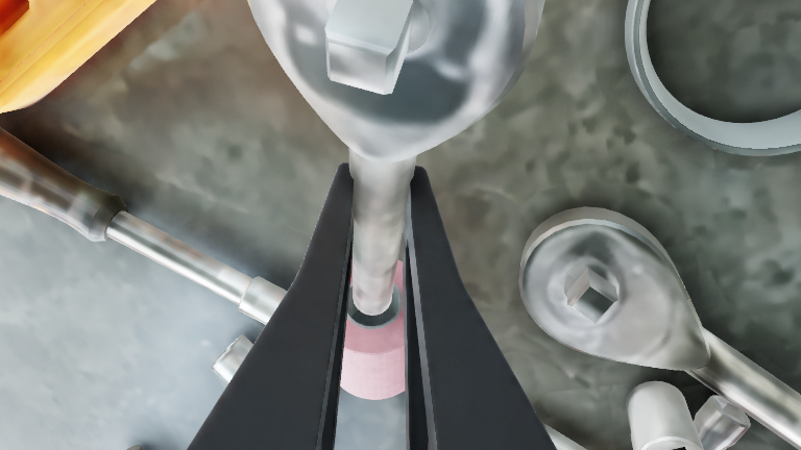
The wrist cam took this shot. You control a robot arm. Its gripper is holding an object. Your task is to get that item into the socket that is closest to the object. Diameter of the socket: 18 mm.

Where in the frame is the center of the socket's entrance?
(372,301)
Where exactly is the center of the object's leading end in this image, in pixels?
(372,298)
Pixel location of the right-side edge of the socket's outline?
(400,299)
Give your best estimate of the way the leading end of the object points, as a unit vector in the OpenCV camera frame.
[-0.07, 0.43, 0.90]
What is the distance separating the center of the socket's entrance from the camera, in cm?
21.3 cm
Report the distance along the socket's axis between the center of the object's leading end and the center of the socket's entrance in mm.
3 mm
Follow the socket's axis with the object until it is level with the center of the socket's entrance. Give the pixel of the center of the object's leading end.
(372,302)
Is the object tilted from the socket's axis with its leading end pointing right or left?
Left
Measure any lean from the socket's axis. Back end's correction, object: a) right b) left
b
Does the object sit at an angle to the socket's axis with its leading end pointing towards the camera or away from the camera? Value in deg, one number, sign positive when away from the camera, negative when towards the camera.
10
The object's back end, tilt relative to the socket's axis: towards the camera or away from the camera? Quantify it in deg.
Towards, 10°
